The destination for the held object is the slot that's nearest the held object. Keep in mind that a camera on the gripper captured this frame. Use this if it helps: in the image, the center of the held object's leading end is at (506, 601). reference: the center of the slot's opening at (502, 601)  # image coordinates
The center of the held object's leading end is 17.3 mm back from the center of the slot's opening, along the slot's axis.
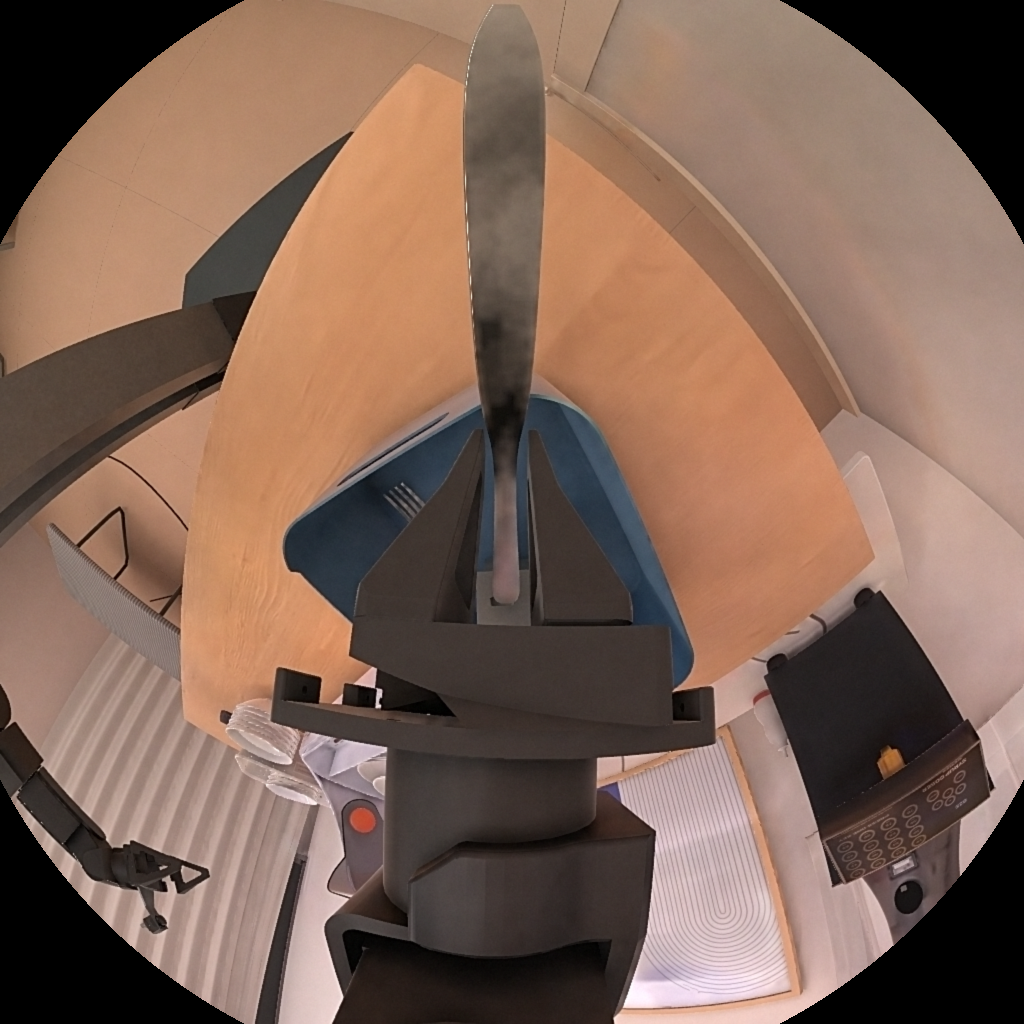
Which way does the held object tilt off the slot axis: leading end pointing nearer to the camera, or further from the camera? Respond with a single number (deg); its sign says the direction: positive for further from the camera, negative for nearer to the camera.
-10

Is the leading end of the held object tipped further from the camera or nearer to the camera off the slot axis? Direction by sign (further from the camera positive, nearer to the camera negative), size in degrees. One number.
-10

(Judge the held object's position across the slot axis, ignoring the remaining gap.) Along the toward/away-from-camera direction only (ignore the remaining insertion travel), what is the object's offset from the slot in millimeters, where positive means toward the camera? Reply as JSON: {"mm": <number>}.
{"mm": 5.5}

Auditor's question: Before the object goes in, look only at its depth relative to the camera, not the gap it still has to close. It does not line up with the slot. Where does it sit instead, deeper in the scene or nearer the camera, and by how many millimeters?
Nearer the camera, 5.5 mm

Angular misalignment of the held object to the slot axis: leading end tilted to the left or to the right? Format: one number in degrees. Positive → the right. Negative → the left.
-1

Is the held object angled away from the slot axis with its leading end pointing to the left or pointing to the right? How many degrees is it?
Left, 1 degree
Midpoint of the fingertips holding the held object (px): (506, 439)
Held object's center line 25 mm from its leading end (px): (506, 580)
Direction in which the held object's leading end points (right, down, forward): [-0.01, 0.63, 0.78]
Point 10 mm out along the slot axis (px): (501, 596)
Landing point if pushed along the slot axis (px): (506, 609)
